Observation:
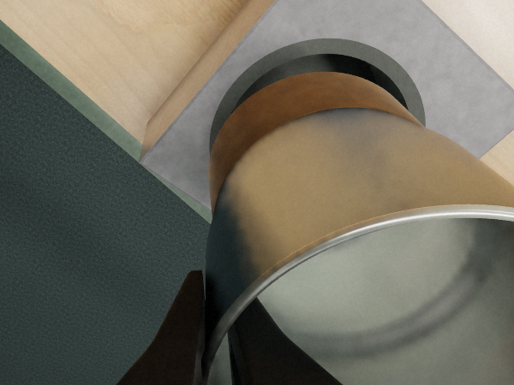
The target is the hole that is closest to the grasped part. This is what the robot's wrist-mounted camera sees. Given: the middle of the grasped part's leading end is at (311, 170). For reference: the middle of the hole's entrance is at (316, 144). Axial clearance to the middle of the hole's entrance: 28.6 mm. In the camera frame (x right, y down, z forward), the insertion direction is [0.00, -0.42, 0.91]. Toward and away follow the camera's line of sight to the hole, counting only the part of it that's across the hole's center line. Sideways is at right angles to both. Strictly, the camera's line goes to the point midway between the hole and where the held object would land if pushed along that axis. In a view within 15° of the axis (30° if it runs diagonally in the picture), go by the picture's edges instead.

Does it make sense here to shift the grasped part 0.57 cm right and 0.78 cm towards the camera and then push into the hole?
No. That move goes the wrong way. Shift the grasped part 0.57 cm right and 0.78 cm away from the camera. Then guide it straight in.
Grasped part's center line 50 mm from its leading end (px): (359, 272)
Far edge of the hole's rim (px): (350, 212)
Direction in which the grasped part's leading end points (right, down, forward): [-0.01, -0.43, 0.90]
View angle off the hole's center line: 29 degrees
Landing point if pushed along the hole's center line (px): (294, 135)
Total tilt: 0 degrees
